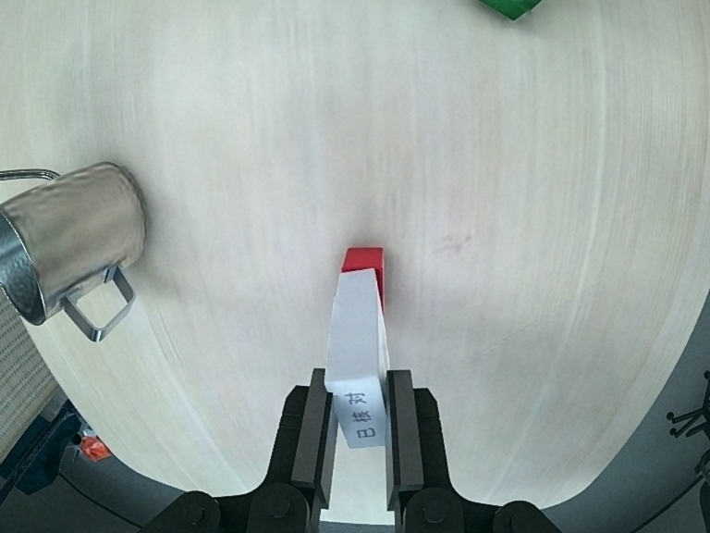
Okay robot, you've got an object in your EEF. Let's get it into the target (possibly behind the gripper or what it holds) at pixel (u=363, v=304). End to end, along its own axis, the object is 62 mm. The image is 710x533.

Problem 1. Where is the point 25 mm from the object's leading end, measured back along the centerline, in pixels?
[363, 340]
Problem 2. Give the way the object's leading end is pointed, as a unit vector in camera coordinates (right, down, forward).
[0.03, -0.43, 0.90]
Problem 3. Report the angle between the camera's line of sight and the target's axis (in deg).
32.8
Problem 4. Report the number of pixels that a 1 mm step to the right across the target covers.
2.2
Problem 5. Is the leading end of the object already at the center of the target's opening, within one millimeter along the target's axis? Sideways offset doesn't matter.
Yes
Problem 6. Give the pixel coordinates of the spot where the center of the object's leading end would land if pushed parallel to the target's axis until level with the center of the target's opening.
[364, 303]
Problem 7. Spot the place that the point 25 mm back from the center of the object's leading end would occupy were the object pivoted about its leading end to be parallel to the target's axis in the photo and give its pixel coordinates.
[358, 340]
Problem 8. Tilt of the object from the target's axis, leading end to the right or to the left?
Left
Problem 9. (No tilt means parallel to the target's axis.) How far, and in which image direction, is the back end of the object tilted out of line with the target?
3.7° to the right
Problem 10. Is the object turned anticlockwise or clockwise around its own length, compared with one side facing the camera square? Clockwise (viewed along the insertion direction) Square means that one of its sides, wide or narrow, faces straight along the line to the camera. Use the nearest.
Anticlockwise
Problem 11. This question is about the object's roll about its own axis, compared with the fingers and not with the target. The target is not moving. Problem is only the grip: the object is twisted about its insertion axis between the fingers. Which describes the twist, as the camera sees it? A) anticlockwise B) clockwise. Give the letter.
A
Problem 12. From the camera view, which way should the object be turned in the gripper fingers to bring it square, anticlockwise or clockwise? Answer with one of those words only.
clockwise
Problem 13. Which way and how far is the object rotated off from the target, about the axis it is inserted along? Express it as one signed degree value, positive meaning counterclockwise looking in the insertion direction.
+7.9°
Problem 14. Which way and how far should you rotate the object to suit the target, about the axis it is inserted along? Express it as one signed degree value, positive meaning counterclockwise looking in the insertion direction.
-7.9°
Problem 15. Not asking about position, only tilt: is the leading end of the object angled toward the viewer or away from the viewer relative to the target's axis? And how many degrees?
0.6° away
